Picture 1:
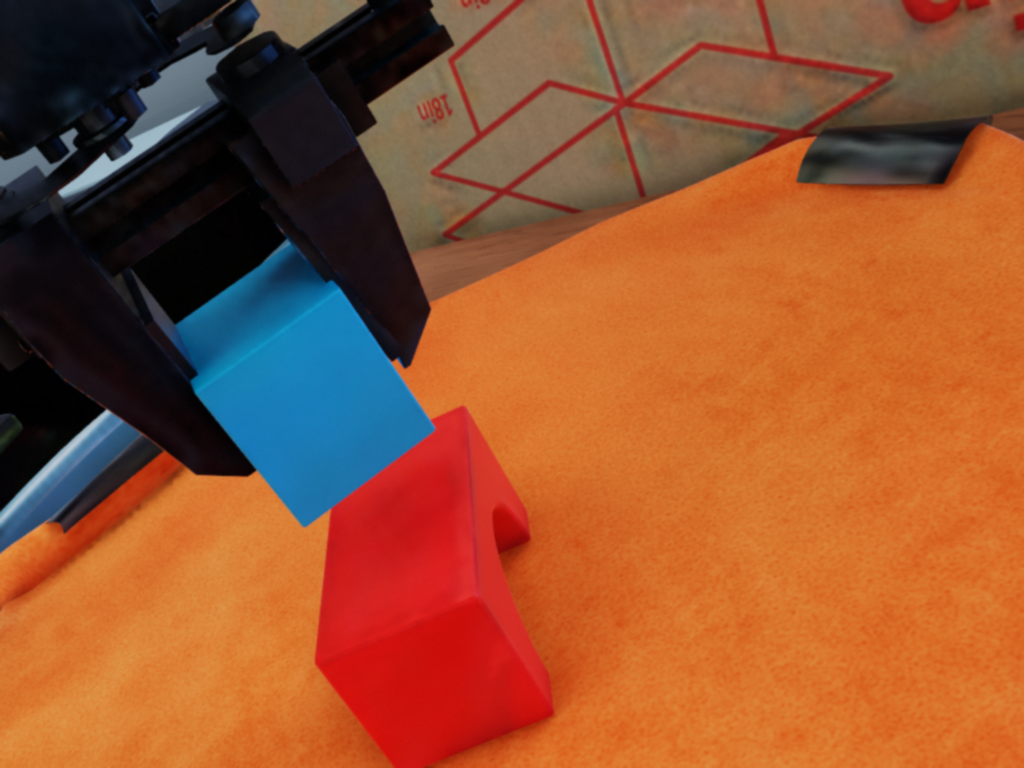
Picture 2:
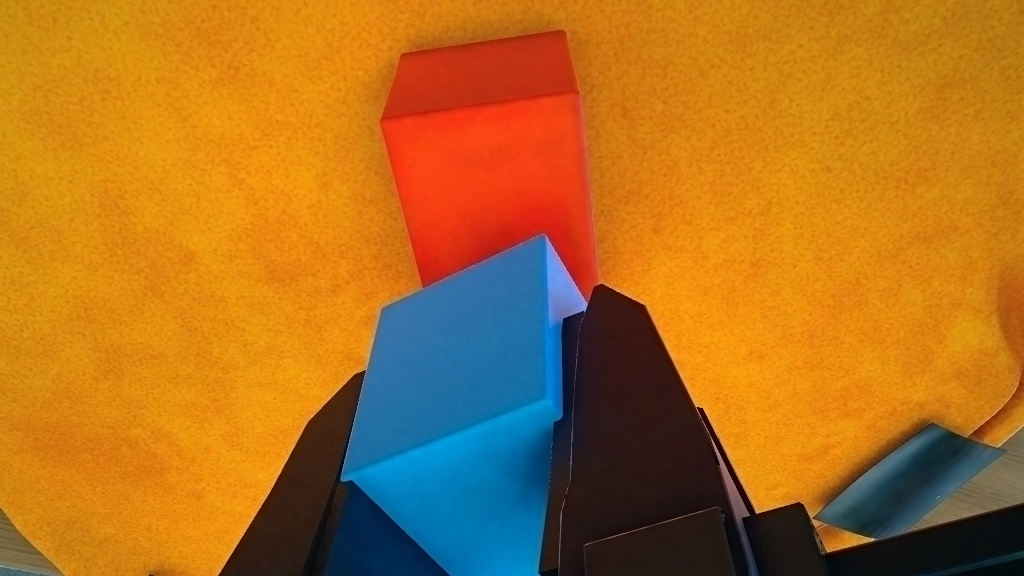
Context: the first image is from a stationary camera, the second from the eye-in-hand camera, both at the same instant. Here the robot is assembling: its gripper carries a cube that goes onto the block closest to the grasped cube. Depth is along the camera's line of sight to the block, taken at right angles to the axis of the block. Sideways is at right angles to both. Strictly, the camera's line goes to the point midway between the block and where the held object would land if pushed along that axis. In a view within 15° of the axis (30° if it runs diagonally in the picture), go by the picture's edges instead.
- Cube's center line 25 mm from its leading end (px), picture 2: (505, 487)
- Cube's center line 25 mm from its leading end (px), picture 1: (264, 331)
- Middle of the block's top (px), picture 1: (396, 518)
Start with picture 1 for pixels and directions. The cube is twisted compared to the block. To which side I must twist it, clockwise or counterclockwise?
Clockwise
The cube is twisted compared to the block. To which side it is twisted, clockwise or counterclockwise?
Counterclockwise
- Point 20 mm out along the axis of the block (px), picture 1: (340, 433)
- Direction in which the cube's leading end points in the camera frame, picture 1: [0.46, 0.74, 0.50]
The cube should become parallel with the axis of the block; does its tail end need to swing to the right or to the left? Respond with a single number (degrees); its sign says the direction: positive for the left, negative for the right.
-3
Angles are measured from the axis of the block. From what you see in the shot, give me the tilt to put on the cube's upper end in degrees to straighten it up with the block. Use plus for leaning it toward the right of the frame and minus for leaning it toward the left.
3°
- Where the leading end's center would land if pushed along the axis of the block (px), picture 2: (508, 274)
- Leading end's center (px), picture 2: (509, 344)
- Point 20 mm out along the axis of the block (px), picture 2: (509, 355)
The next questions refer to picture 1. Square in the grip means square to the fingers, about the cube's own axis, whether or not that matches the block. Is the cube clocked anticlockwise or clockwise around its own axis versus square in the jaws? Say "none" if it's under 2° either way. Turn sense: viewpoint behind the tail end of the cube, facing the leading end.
none
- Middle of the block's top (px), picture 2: (508, 274)
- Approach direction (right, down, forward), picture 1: [0.43, 0.77, 0.47]
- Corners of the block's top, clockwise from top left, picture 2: (377, 120), (581, 91), (609, 394), (452, 412)
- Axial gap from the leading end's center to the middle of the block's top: 17.7 mm
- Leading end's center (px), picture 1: (347, 443)
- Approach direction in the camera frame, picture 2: [-0.02, -0.58, 0.82]
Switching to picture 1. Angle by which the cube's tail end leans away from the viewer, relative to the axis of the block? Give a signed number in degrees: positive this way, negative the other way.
-1
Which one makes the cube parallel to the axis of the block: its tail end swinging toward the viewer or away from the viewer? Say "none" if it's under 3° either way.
none
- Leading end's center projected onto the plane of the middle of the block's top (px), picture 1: (396, 518)
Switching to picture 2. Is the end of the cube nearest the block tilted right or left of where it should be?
right
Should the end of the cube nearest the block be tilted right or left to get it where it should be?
left
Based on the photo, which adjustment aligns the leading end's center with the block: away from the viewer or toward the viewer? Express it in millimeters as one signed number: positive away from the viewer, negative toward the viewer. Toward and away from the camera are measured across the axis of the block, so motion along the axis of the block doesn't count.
0.0
